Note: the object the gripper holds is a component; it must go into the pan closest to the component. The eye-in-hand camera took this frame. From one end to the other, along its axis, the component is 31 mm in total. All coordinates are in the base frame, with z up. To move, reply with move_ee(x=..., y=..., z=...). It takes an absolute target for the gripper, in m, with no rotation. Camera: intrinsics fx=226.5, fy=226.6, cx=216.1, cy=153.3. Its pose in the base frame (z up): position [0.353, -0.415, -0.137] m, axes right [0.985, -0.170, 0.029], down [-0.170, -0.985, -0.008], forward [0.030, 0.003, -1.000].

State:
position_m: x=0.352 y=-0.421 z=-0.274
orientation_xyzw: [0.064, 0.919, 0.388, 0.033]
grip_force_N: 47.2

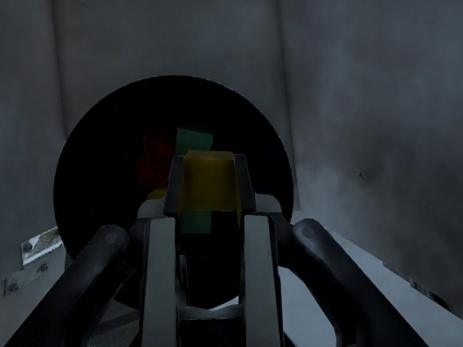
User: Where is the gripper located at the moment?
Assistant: x=0.352 y=-0.421 z=-0.274
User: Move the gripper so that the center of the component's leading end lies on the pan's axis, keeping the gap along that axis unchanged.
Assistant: move_ee(x=0.325, y=-0.432, z=-0.274)
